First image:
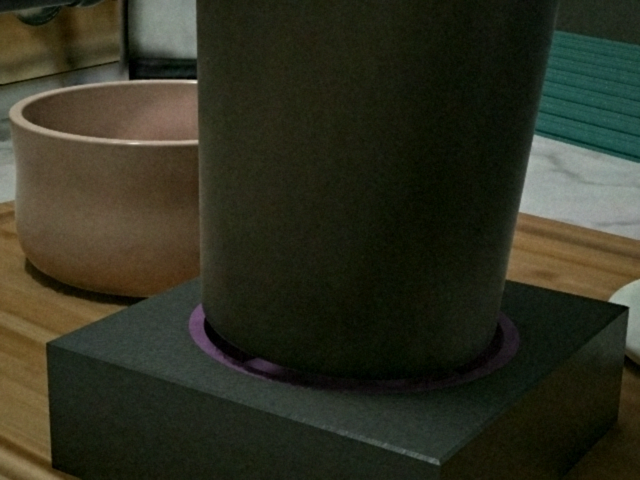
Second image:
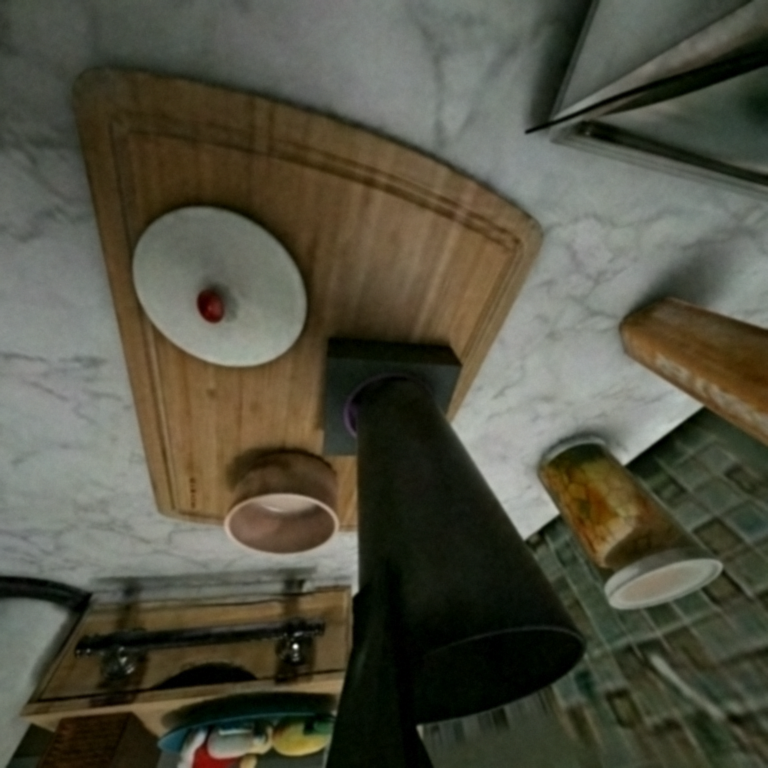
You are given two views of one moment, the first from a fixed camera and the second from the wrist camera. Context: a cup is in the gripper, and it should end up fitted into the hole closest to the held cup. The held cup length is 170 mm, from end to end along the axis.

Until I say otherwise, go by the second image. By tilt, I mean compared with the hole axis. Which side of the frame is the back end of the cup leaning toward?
Right
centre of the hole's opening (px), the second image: (389, 413)
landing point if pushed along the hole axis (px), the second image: (395, 412)
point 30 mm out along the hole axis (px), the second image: (394, 438)
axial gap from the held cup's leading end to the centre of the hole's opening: 4.2 mm
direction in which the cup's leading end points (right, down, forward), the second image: [-0.14, -0.51, 0.85]
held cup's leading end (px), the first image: (347, 316)
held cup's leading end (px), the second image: (396, 415)
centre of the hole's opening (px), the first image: (353, 325)
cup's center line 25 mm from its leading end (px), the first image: (354, 221)
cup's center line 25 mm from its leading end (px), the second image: (402, 434)
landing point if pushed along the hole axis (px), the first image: (346, 332)
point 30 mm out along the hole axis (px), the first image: (356, 210)

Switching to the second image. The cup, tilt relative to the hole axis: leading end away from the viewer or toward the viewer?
away

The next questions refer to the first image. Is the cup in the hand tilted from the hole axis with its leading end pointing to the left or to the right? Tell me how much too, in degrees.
3 deg left

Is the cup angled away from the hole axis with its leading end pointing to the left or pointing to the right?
left

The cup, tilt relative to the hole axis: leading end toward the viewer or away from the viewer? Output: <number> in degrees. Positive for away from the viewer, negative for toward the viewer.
3
